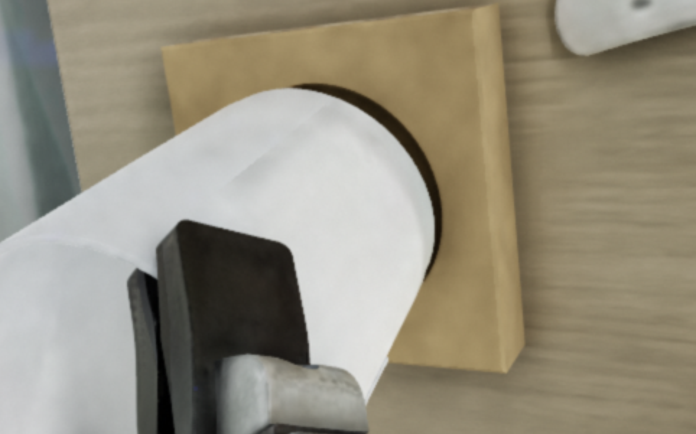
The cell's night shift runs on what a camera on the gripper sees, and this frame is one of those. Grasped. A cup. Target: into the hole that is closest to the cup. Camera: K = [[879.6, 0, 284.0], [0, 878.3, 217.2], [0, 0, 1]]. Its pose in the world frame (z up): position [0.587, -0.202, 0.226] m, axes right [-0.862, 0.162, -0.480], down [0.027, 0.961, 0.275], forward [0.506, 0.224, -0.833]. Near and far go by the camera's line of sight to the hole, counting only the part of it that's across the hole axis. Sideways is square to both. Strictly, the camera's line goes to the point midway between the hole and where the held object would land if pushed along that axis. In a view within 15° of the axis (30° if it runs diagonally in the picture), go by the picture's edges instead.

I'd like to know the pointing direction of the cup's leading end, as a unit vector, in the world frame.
[0.01, -0.18, -0.98]
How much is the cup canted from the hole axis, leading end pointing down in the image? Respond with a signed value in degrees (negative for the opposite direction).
-10
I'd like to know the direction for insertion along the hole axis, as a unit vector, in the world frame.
[0.00, 0.00, -1.00]
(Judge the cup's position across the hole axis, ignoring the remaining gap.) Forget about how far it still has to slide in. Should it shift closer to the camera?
No
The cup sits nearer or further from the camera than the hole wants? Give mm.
Nearer, 7.8 mm.
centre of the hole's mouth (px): x=323, y=205
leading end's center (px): x=310, y=209
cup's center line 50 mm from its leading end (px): x=211, y=314
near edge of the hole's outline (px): x=423, y=146
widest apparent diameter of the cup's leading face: 258 px
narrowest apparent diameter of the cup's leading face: 203 px
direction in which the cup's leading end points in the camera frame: [0.43, -0.44, 0.78]
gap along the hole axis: 19.3 mm
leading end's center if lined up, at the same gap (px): x=290, y=225
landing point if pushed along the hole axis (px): x=343, y=189
